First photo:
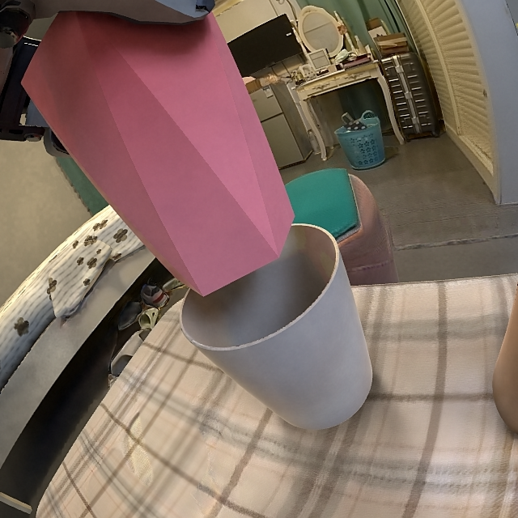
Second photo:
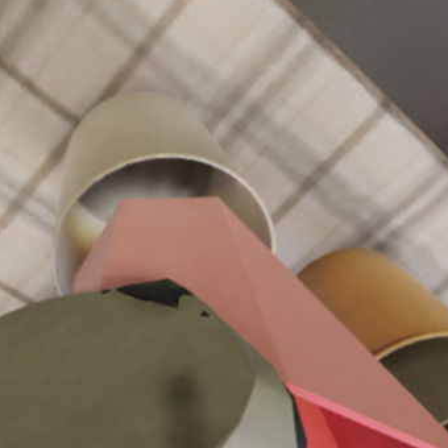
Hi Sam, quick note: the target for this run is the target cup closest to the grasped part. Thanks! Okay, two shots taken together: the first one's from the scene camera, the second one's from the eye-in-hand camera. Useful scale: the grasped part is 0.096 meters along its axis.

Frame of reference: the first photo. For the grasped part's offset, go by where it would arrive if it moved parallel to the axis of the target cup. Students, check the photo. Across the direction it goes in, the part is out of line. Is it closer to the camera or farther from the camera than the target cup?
Farther
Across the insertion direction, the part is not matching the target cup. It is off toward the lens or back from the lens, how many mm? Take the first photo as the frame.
Back from the lens, 3.9 mm.
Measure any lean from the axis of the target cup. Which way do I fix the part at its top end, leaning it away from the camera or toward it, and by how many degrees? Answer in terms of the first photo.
Toward the camera, 2°
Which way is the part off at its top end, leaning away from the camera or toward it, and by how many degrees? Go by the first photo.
Away from the camera, 2°
